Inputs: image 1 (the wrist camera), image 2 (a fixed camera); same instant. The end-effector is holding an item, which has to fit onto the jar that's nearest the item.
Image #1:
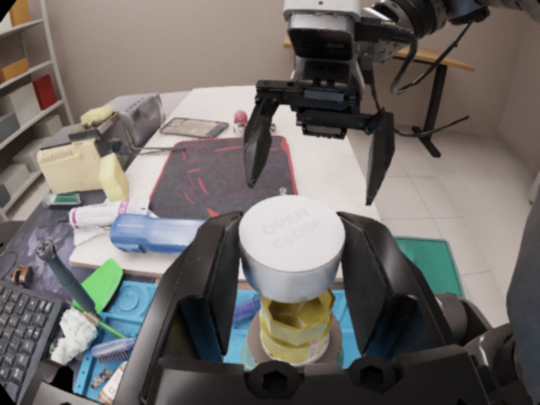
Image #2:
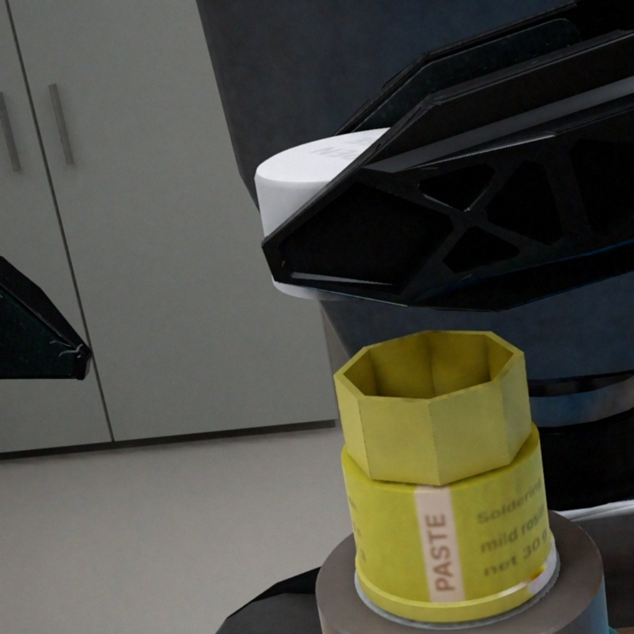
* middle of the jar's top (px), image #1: (298, 298)
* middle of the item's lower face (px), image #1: (290, 261)
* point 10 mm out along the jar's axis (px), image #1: (299, 285)
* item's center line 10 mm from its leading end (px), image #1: (291, 243)
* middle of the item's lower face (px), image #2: (384, 261)
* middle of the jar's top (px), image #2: (427, 363)
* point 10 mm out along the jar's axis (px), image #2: (419, 305)
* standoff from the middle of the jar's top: 19.0 mm
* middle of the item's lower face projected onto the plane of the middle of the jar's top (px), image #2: (400, 375)
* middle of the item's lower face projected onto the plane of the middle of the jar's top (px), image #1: (288, 289)

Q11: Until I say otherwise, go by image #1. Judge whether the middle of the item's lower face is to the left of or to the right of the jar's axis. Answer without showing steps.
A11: left

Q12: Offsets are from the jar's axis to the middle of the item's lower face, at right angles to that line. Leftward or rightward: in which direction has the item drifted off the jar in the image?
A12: Leftward

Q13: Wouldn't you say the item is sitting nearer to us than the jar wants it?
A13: No

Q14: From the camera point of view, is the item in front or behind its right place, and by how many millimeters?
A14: Behind, 3.9 mm

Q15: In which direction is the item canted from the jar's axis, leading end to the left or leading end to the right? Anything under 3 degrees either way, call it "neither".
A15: neither
